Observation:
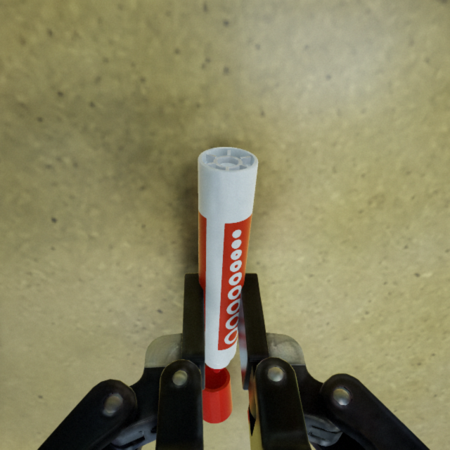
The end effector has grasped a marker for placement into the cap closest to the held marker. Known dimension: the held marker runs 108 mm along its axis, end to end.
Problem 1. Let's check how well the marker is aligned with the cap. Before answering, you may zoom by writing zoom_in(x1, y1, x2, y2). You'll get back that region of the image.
zoom_in(170, 290, 280, 400)
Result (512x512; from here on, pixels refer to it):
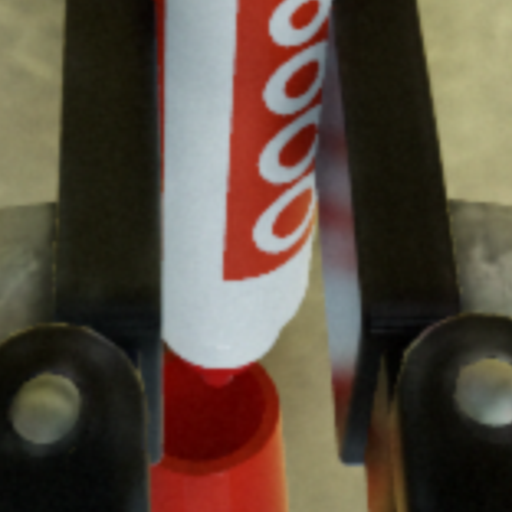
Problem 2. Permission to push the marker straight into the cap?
No. Tilt the marker's tail end 3.6 degrees left and 6.4 degrees away from the camera, pivoting on its leading end. Move the marker 1.8 mm left and 2.9 mm away from the camera. Then push it straight in.
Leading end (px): (216, 372)
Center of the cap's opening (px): (201, 406)
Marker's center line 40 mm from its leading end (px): (231, 104)
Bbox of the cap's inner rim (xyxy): [139, 355, 265, 460]
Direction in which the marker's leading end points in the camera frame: [-0.05, 0.82, 0.57]
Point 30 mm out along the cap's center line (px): (188, 197)
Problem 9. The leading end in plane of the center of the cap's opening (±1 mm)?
No
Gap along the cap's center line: 8.6 mm
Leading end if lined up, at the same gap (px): (198, 350)
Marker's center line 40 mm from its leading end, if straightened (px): (199, 68)
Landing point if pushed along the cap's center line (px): (219, 428)
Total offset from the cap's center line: 3.4 mm
